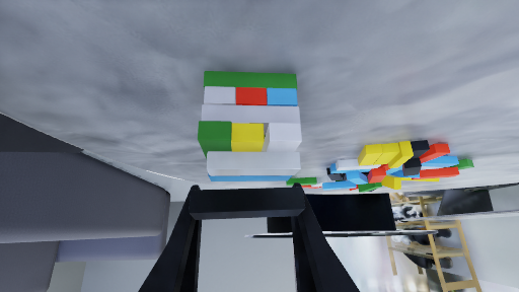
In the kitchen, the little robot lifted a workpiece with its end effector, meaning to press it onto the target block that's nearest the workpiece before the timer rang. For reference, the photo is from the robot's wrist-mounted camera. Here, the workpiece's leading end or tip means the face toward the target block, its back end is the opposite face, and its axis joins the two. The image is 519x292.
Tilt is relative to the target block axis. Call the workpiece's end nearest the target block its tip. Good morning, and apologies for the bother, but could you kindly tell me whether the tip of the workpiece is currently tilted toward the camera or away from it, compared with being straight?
Away
